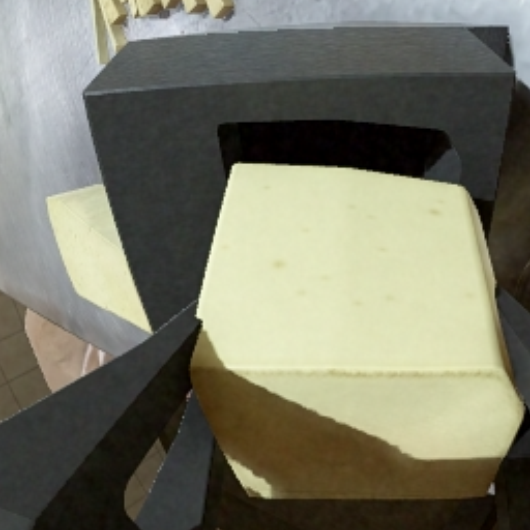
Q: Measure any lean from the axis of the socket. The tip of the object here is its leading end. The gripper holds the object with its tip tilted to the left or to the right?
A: The tip is tilted to the right.

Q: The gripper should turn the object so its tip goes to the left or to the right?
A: So the tip goes to the left.

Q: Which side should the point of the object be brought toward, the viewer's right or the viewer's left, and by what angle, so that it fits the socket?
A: The viewer's left, 9°

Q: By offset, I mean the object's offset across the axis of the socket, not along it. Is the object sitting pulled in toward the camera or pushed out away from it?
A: Pushed out away from the camera, 8.1 mm.

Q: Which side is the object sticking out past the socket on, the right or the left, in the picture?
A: right

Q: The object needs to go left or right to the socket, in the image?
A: Left

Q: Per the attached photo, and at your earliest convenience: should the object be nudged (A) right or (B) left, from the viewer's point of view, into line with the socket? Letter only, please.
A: B

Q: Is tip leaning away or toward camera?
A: away

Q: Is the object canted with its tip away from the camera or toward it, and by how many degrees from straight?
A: Tip away from the camera, 2°

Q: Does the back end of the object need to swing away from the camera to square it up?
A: Yes
